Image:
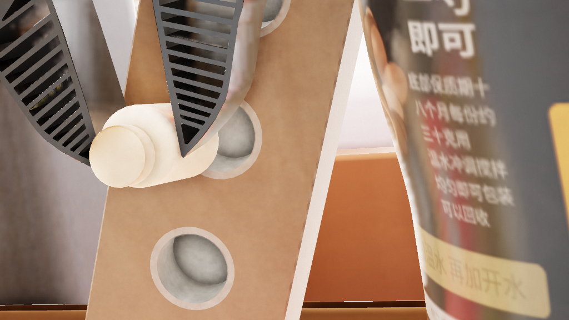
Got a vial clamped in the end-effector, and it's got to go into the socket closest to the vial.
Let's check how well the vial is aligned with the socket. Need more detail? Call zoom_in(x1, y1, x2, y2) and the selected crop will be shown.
zoom_in(100, 100, 300, 300)
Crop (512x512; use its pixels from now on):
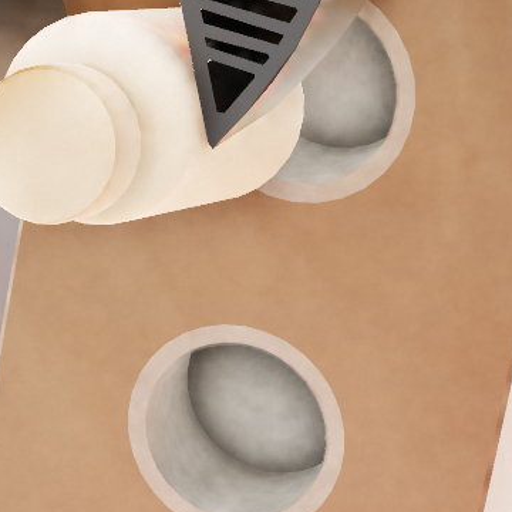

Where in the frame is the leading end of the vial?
[216, 102]

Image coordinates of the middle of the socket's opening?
[301, 89]

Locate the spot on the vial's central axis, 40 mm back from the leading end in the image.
[82, 124]

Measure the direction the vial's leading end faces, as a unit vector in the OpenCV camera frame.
[0.25, -0.06, 0.97]

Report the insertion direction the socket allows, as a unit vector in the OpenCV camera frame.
[0.22, -0.25, 0.94]

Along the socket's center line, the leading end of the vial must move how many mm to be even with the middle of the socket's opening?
14.8 mm

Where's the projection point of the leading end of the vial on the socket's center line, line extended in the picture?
[264, 122]

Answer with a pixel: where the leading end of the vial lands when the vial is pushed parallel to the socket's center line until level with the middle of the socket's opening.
[254, 70]

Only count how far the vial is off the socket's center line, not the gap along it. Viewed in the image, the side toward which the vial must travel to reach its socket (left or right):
Right

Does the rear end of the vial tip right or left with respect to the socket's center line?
left

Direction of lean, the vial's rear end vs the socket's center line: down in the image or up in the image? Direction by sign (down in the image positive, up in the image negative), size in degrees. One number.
-11

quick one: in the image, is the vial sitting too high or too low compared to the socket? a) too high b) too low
a

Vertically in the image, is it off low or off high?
High
